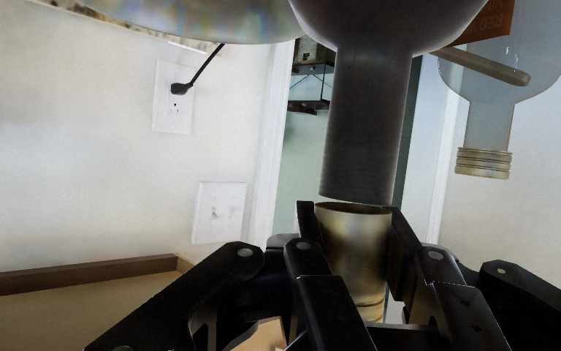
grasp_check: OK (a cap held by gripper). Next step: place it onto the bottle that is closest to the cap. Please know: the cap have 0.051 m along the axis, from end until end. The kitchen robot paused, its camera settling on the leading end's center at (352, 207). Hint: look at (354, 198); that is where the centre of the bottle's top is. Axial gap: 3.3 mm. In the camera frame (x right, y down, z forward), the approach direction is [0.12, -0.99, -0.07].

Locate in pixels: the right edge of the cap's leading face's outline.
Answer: (392, 211)
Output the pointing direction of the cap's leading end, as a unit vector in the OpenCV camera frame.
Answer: [0.08, -0.99, -0.06]
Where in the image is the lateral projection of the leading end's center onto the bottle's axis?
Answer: (353, 206)
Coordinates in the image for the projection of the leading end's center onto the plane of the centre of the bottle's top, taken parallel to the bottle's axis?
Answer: (353, 199)
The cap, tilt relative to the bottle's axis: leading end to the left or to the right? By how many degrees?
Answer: Left, 2 degrees
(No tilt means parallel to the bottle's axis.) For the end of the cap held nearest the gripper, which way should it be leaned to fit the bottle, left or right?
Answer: left
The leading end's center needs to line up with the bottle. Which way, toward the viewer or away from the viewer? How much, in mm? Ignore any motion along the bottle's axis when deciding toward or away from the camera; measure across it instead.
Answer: Unclear from this view: probably between 9.0 mm toward and 7.0 mm away. I'd look again from closer, or from another side.
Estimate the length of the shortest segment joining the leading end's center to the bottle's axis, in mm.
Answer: 2.2 mm
